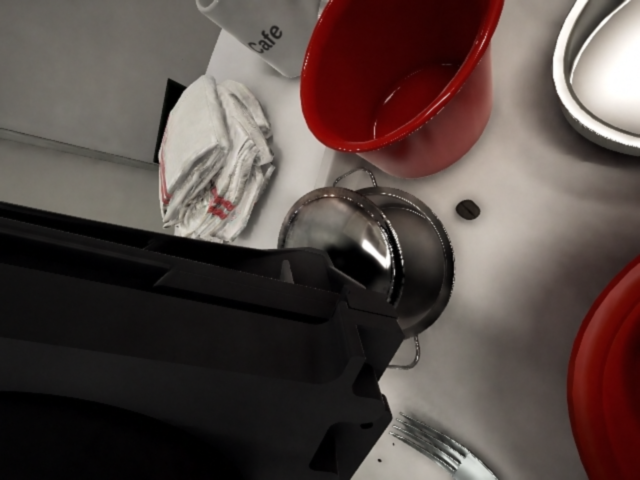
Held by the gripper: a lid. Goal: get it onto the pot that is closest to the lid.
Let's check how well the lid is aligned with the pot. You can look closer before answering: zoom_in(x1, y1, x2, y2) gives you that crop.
zoom_in(180, 110, 550, 480)
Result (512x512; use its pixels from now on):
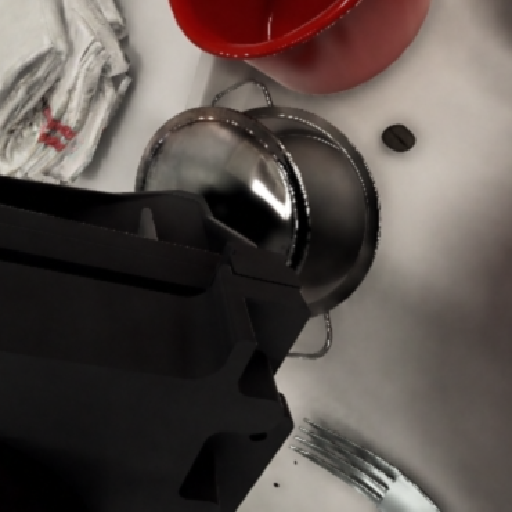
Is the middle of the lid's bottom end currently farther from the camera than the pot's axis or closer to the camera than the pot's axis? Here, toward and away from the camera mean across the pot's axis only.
farther
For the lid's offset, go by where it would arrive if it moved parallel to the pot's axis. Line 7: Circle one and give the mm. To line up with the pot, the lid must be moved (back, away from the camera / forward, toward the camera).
Forward, toward the camera, 19 mm
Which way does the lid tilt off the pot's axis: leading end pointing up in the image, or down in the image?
up
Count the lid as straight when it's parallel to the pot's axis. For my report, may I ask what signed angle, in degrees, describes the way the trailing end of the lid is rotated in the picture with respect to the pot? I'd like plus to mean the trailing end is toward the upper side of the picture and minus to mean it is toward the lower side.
-7°
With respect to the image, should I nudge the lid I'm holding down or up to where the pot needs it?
down
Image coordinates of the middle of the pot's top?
[259, 211]
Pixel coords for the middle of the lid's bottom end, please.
[206, 211]
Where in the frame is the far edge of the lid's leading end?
[145, 219]
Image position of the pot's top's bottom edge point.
[275, 321]
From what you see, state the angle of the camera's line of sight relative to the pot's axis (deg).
27 deg
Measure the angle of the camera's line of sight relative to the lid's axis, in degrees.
37 deg
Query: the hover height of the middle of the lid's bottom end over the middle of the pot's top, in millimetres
15 mm
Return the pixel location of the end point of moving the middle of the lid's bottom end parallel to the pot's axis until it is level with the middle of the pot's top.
[224, 209]
